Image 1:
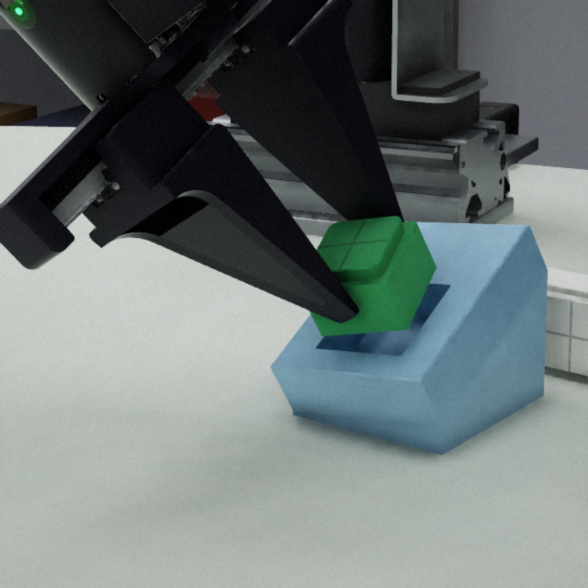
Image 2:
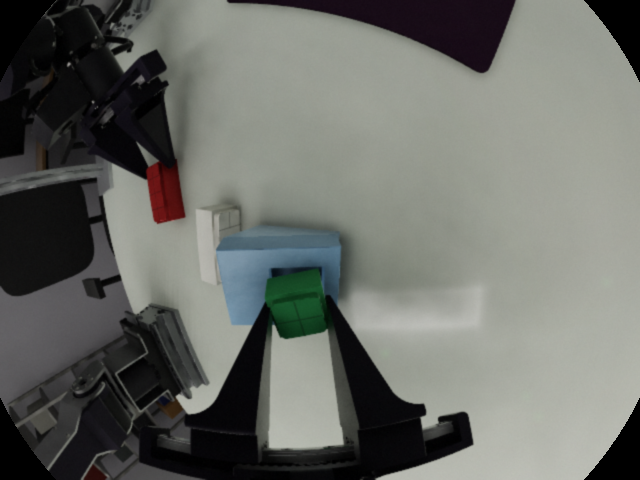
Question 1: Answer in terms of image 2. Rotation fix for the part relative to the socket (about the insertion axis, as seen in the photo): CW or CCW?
CW
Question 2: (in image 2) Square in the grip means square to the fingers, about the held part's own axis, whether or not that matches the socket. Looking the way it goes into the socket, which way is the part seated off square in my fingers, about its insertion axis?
Counterclockwise
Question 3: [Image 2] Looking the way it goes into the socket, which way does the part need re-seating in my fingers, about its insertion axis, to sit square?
Clockwise
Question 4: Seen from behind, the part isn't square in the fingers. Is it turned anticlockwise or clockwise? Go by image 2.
anticlockwise
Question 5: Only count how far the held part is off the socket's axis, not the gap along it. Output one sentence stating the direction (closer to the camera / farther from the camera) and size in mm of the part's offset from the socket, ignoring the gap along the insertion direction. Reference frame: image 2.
The part is 1.7 mm closer to the camera.
